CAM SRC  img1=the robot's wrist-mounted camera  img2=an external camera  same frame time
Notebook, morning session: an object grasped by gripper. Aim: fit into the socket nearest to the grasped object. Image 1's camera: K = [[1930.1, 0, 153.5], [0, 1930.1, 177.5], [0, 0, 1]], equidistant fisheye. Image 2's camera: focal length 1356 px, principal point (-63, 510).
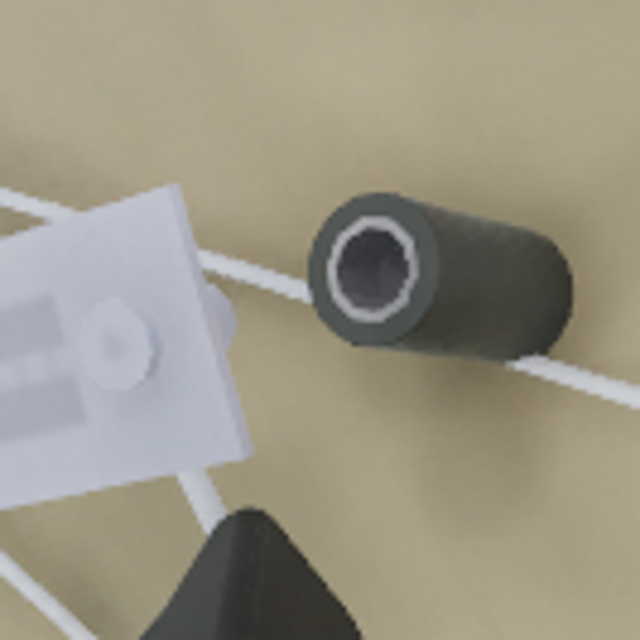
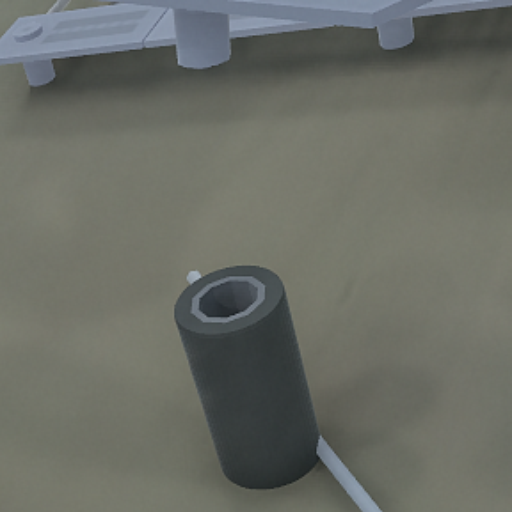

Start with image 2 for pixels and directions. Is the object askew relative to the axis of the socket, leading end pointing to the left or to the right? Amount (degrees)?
left, 11°
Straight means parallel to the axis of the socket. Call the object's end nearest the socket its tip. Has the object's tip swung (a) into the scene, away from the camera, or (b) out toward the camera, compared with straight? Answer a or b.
b
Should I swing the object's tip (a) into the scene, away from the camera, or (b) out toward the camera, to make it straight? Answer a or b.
a
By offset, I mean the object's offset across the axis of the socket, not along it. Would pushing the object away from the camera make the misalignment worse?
Yes
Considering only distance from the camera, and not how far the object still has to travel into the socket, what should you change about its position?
Move it closer to the camera
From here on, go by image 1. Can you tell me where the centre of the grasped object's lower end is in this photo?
(203, 320)
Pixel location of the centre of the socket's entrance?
(371, 269)
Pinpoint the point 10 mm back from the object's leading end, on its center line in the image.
(129, 342)
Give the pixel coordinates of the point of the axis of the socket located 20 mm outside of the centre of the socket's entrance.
(246, 245)
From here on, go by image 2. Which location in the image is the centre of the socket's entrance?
(227, 299)
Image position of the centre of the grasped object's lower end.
(204, 59)
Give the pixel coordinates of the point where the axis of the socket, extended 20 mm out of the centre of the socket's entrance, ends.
(191, 168)
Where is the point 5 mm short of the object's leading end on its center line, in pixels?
(201, 16)
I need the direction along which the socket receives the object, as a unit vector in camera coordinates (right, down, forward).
[0.35, 0.69, 0.63]
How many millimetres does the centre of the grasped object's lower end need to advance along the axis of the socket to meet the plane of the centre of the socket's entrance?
30 mm
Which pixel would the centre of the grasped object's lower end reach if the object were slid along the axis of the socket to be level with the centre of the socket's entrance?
(255, 262)
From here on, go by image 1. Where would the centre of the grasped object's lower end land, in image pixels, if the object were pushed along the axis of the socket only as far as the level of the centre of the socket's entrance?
(398, 346)
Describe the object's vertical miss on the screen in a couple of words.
Too far down
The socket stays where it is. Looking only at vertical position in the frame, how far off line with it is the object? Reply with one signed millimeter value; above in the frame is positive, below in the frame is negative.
-7 mm
